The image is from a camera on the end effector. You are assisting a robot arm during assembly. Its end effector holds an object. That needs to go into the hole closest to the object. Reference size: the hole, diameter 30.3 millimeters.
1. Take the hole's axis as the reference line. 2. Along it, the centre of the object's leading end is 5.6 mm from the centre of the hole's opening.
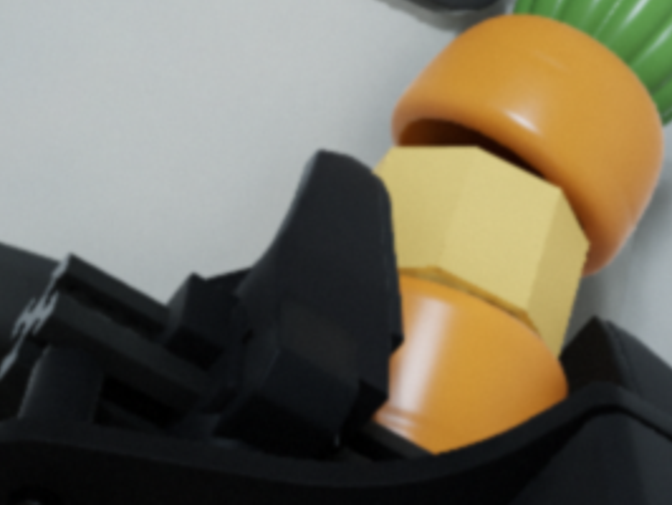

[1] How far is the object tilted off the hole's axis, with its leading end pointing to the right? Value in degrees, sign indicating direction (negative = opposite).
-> -15.9
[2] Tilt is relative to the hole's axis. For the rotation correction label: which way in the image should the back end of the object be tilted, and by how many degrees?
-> Left, 15.9°
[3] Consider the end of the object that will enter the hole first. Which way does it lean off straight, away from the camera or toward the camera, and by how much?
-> Away from the camera, 8.9°
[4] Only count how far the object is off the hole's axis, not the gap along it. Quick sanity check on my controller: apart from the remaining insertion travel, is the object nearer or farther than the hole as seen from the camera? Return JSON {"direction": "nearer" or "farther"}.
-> {"direction": "nearer"}
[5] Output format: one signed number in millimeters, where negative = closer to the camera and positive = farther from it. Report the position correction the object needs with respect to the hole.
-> 4.1
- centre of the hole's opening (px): [491, 197]
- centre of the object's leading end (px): [473, 214]
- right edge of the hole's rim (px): [582, 265]
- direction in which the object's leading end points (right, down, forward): [0.26, -0.77, 0.59]
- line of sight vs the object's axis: 58.8 deg
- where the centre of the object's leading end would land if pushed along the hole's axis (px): [496, 184]
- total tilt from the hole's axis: 18.1 deg
